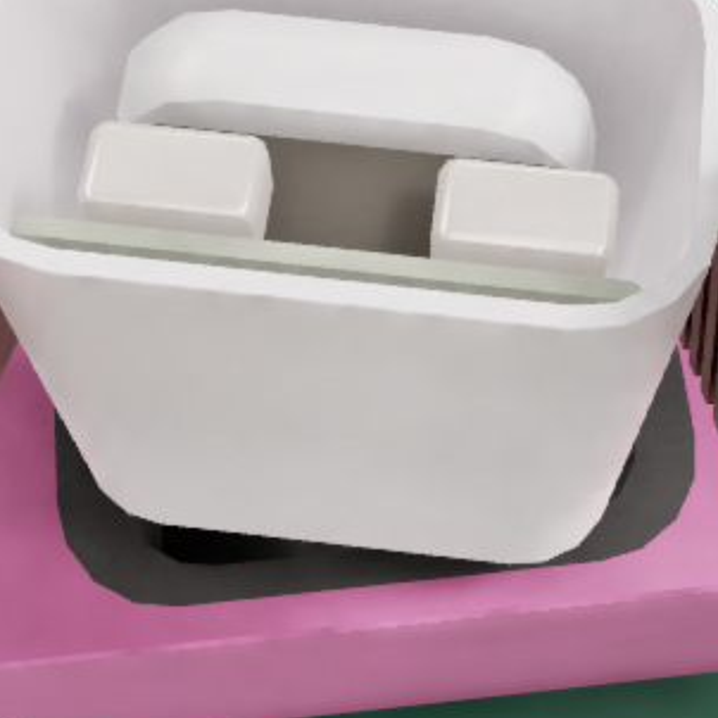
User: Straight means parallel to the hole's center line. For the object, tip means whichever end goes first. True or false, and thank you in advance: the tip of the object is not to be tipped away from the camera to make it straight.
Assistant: False
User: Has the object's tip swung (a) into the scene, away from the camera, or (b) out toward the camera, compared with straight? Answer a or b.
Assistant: b
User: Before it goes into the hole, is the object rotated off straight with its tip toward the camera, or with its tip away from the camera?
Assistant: It's rotated with its tip toward the camera.
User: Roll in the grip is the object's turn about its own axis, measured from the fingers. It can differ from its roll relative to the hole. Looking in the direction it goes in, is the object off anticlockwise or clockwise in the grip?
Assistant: clockwise
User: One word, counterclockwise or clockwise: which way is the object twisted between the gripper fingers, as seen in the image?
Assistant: clockwise
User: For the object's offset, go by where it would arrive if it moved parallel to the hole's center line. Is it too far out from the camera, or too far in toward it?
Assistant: Too far in toward the camera, 3 mm.
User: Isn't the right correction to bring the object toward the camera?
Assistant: No
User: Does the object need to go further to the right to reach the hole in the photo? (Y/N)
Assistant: Y
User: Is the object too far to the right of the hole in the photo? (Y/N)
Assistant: N
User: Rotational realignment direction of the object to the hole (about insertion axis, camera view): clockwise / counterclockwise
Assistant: counterclockwise
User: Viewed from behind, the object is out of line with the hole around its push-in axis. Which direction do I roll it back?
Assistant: Counterclockwise
